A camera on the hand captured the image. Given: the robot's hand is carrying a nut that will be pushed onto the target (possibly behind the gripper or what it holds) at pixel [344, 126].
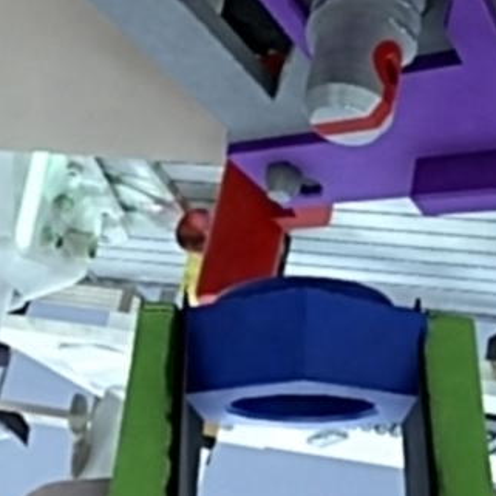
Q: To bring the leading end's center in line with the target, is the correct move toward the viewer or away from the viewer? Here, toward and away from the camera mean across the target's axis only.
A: away
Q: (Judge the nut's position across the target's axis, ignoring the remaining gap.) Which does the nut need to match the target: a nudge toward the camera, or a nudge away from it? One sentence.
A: It needs a nudge away from the camera.
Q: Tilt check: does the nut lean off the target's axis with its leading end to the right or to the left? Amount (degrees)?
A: left, 10°
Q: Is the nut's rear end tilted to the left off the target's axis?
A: no
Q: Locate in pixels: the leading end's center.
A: (304, 304)
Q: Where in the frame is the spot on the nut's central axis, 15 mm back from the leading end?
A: (303, 403)
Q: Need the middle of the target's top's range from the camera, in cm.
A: 14.3 cm
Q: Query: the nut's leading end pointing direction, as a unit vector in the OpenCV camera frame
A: [0.00, -0.97, 0.25]
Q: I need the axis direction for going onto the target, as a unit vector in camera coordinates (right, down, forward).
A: [0.17, -0.95, 0.26]
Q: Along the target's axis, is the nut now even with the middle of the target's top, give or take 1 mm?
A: no
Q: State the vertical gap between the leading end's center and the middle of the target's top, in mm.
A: 36 mm
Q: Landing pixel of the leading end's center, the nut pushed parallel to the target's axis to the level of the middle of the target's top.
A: (346, 95)
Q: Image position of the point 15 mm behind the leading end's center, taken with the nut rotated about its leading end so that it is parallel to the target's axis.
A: (285, 401)
